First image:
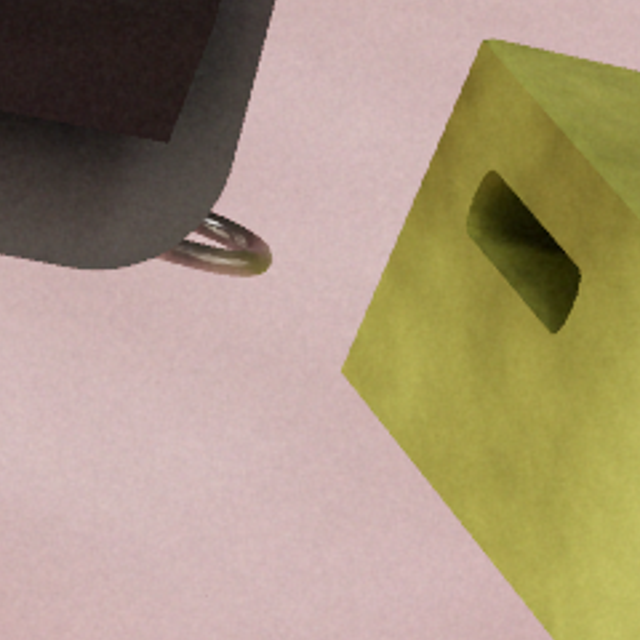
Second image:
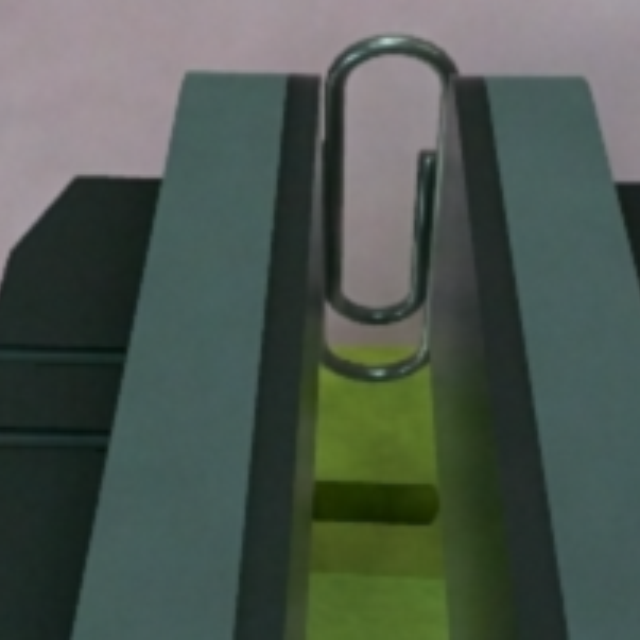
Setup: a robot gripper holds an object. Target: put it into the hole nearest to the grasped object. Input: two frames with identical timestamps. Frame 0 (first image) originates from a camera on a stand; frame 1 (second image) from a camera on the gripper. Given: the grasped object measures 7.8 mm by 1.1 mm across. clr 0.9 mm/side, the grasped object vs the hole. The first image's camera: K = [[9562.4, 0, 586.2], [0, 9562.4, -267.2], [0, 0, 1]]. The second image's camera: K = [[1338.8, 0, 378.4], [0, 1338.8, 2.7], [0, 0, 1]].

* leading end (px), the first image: [269, 256]
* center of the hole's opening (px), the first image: [522, 251]
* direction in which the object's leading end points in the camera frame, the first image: [0.91, 0.27, 0.30]
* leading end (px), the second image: [372, 378]
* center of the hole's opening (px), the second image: [367, 502]
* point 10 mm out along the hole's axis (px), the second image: [333, 415]
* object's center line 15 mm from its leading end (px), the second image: [378, 219]
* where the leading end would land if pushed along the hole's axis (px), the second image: [400, 460]
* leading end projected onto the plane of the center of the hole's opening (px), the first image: [475, 299]
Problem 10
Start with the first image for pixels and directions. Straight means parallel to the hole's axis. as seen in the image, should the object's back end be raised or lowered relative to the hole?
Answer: it should be lowered.
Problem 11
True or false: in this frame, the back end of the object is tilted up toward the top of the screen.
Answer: True
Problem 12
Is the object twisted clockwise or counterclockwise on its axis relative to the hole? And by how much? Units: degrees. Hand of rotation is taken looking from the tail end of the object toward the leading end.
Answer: 9° counterclockwise
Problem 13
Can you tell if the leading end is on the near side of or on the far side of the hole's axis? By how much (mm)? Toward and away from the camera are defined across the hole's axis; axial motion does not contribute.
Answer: 3 mm to the far side
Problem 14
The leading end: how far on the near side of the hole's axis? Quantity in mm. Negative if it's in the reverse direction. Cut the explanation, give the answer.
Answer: -3
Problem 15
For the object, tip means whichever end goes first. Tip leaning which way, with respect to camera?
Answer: Toward the camera.
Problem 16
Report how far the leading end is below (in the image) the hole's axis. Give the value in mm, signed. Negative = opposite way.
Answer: 2
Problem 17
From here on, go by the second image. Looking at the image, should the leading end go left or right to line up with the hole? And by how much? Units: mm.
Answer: 3 mm left
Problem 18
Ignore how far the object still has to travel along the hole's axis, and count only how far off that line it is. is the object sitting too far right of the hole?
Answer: yes
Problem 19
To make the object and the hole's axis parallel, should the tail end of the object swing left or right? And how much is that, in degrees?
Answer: 12° left
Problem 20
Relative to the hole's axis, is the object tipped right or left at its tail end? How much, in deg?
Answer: 12° right
